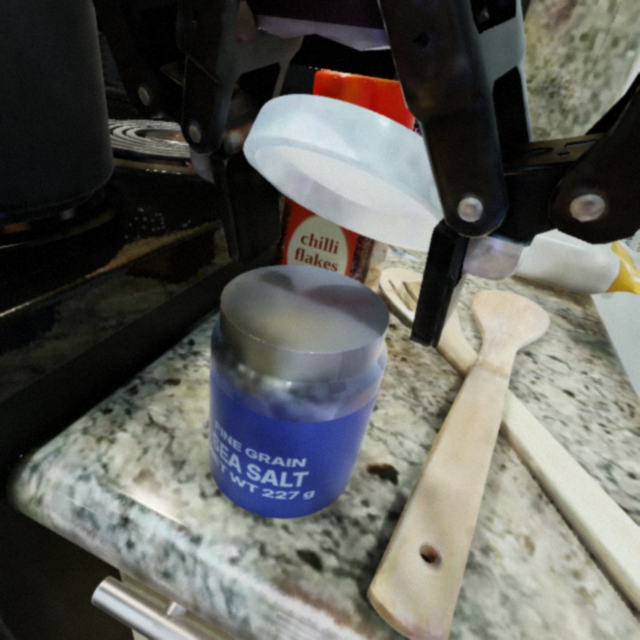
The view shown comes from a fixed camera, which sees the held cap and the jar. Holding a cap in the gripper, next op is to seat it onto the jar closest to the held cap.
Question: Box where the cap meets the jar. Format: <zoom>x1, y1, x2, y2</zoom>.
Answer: <zoom>170, 40, 540, 410</zoom>
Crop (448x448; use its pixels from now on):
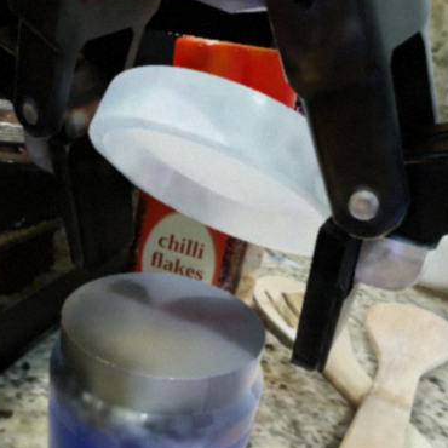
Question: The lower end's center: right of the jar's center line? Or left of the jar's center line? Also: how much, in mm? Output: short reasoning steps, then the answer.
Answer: Lower end at [215, 198], jar at [165, 315]
Gap along the axis ≈ 35.5 mm
Pushed straight on, it lands at [193, 324]
Its miss has a component of 28.3 px right
Scale that way ≈ 3.53 px/mm
Offset = 28.3 / 3.53 = 8.0 mm
=> 8.0 mm right
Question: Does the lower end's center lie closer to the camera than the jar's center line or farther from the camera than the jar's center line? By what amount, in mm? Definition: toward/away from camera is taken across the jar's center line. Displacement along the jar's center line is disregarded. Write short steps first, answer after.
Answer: Lower end at [215, 198], jar at [165, 315]
Gap along the axis ≈ 35.5 mm
Pushed straight on, it lands at [193, 324]
Its miss has a component of 4.0 px closer to the camera
Scale that way ≈ 1.76 px/mm
Offset = 4.0 / 1.76 = 2.3 mm
=> 2.3 mm closer
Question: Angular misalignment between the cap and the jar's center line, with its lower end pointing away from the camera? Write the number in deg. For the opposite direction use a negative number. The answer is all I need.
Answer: -30
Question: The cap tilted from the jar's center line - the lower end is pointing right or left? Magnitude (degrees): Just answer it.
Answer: 15 degrees left
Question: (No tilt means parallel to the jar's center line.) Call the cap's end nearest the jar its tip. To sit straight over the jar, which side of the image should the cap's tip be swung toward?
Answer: Right
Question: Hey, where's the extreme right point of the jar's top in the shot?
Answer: [267, 331]
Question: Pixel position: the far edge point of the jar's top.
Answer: [174, 273]
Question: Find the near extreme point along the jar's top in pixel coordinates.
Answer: [152, 376]
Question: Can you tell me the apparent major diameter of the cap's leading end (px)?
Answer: 283
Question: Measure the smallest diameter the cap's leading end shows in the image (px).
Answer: 78
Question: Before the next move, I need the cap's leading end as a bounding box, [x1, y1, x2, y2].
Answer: [88, 117, 347, 257]
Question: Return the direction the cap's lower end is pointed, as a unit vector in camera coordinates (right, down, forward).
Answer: [-0.41, 0.91, 0.03]
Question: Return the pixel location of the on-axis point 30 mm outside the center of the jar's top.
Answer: [180, 212]
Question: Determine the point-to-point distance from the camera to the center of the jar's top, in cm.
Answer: 13.6 cm
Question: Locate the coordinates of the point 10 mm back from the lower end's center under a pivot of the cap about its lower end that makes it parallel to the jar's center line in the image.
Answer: [223, 155]
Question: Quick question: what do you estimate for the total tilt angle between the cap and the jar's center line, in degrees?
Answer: 33
